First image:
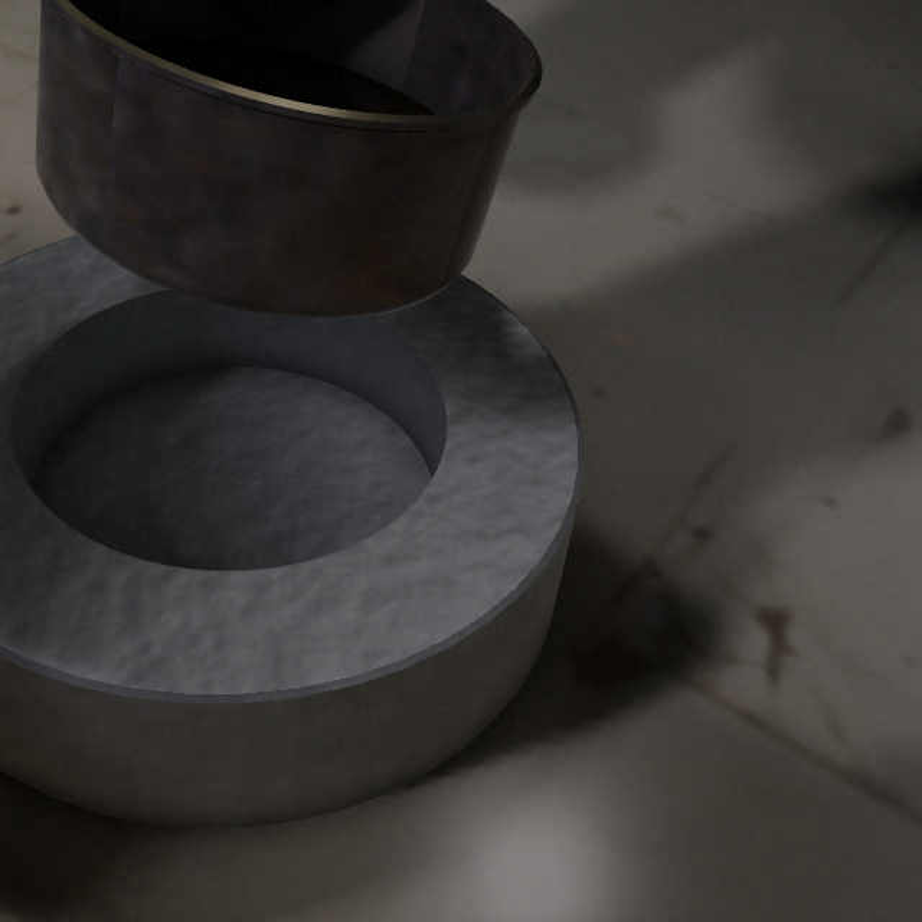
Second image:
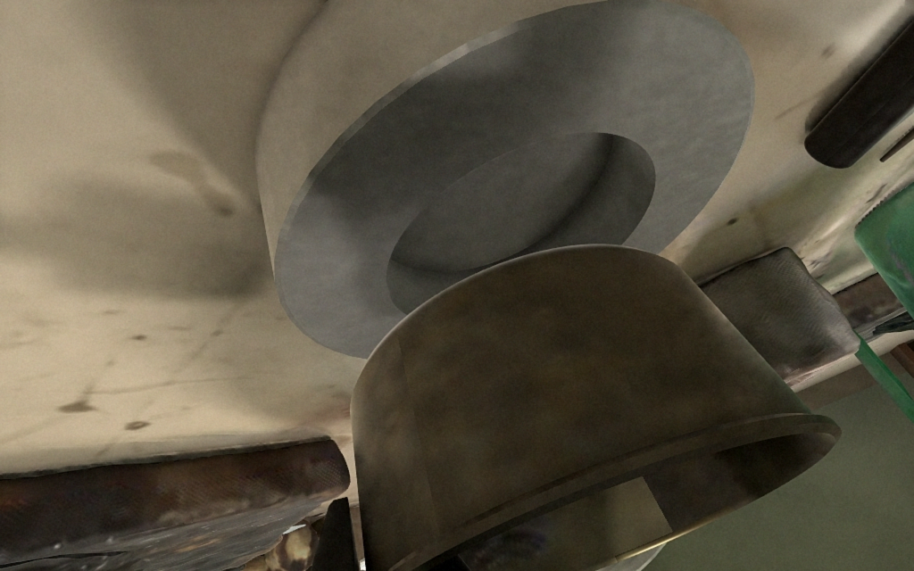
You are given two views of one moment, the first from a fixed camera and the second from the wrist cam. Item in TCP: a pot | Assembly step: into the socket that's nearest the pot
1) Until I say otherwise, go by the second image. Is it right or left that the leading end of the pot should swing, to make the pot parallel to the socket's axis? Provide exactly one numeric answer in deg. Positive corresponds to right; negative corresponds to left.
0
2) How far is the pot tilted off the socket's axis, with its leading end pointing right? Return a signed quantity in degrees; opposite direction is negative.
0
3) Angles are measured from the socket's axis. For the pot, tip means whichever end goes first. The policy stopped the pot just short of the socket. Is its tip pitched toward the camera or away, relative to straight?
Its tip is pitched away from the camera.
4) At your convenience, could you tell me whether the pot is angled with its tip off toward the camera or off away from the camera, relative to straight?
Away
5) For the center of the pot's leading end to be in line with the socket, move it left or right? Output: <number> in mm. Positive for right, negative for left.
13.4
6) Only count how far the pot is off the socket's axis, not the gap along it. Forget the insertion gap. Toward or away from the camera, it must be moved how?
Away from the camera
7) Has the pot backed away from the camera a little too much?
No
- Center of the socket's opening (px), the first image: [234, 410]
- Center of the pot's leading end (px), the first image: [261, 205]
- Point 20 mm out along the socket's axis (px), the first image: [233, 328]
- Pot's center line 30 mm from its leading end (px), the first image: [290, 50]
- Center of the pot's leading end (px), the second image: [522, 364]
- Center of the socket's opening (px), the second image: [523, 249]
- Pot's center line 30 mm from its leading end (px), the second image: [579, 495]
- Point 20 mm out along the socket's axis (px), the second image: [553, 306]
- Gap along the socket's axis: 34.9 mm
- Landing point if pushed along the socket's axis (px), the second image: [470, 250]
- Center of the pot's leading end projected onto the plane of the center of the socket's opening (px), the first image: [261, 352]
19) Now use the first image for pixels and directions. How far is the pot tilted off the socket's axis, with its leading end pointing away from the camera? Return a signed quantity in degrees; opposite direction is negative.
-5
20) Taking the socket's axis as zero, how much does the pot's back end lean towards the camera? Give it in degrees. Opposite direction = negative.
-5
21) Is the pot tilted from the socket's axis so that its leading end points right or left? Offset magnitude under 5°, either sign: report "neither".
Left
